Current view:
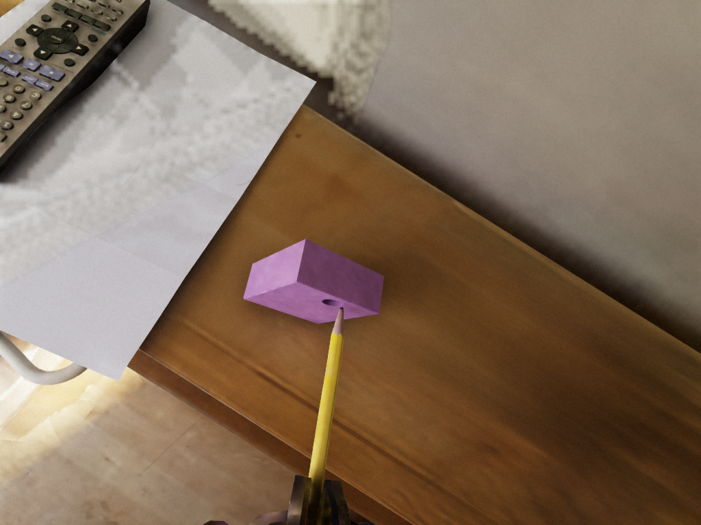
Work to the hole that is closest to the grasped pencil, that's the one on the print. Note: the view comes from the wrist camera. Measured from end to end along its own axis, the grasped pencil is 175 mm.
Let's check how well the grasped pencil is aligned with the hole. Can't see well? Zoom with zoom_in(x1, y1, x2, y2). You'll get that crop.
zoom_in(310, 290, 410, 390)
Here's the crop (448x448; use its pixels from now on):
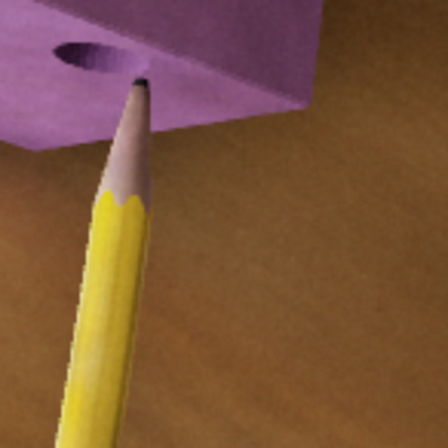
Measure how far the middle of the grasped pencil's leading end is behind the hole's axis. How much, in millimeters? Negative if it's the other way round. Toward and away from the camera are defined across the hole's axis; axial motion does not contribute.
0.3
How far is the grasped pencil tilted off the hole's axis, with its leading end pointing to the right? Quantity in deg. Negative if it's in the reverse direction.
-0.2
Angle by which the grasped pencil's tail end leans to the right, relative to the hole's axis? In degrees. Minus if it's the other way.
0.2
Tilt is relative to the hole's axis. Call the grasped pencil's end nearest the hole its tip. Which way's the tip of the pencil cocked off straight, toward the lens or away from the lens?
Away
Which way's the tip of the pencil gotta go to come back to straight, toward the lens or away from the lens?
Toward
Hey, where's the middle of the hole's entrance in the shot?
(101, 58)
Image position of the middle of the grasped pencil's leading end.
(142, 77)
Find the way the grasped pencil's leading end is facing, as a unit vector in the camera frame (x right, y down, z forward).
[0.14, -0.88, 0.45]
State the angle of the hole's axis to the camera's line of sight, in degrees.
73.7 degrees
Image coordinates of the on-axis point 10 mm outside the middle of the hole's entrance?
(88, 136)
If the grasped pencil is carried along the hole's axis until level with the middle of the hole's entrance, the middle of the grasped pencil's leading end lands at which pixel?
(144, 66)
